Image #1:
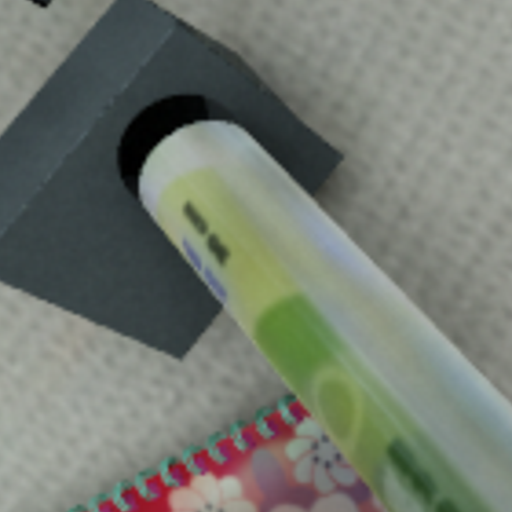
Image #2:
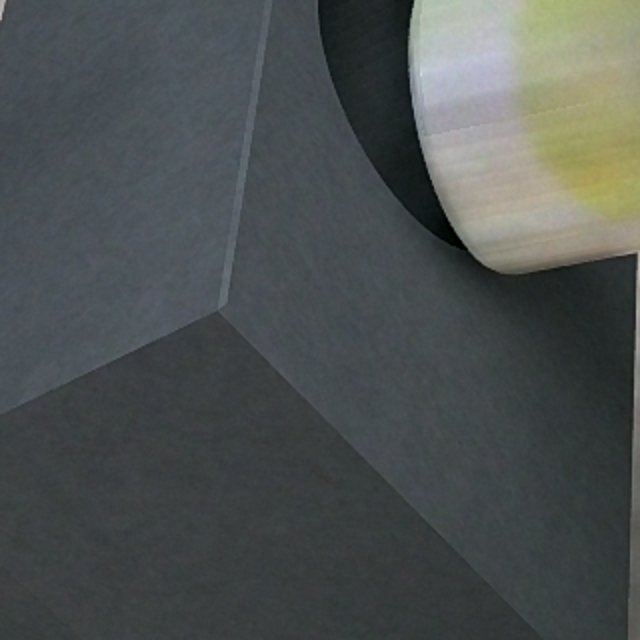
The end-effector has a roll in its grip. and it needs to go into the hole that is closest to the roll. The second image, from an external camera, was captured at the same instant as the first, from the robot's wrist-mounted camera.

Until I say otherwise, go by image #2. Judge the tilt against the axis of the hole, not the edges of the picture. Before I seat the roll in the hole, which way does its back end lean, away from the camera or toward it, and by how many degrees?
Away from the camera, by 2 degrees.

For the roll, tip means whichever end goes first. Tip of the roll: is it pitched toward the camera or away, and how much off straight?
Toward, 2°

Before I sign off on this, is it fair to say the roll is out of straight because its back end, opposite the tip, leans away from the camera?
Yes

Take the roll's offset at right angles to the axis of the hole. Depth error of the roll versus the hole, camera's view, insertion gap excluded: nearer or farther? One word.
farther

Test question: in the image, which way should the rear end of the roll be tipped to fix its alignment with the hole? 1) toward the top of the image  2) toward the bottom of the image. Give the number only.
1

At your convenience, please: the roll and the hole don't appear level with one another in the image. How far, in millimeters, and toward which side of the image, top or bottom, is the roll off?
Toward the bottom, 4.7 mm
